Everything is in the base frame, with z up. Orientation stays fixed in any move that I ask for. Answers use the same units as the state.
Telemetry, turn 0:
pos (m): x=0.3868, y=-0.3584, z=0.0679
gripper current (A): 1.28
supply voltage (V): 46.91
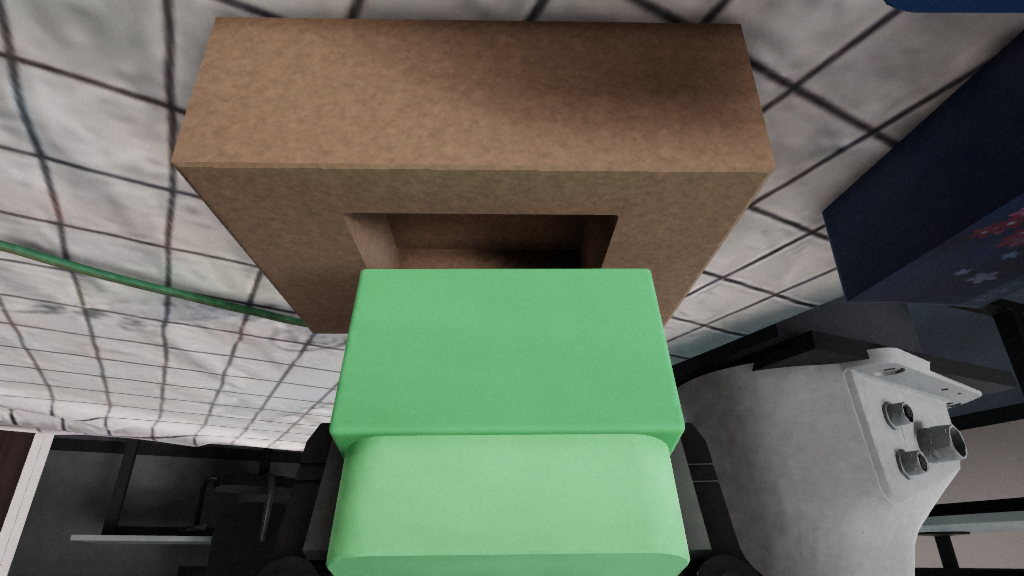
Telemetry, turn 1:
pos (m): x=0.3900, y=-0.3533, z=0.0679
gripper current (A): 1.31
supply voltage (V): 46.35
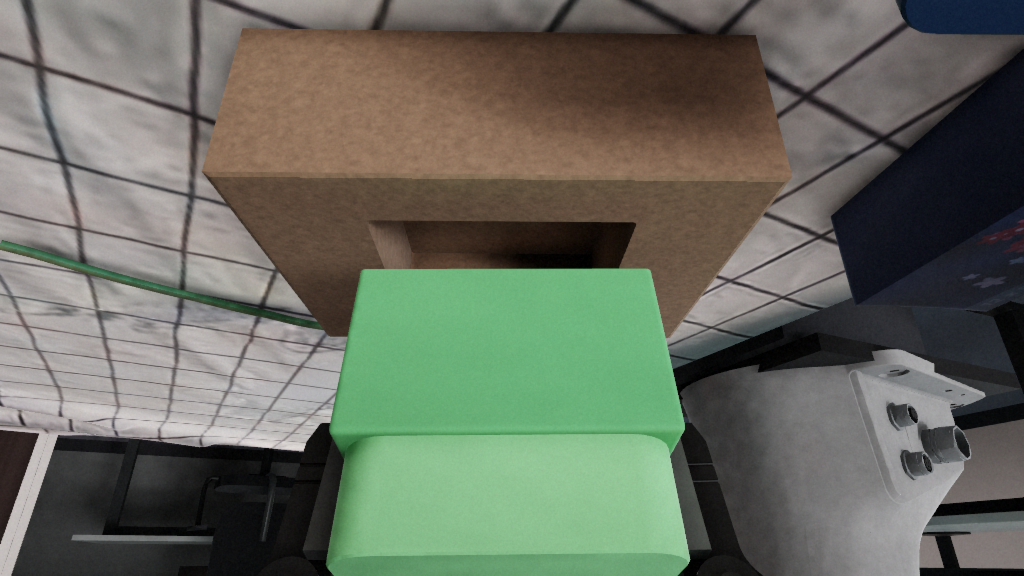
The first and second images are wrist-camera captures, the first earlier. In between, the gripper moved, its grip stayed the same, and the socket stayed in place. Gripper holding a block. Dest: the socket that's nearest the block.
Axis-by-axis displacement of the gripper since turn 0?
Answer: x=0.0032, y=0.0051, z=0.0000
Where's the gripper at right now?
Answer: x=0.3900, y=-0.3533, z=0.0679
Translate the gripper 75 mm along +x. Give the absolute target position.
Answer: x=0.4650, y=-0.3533, z=0.0679
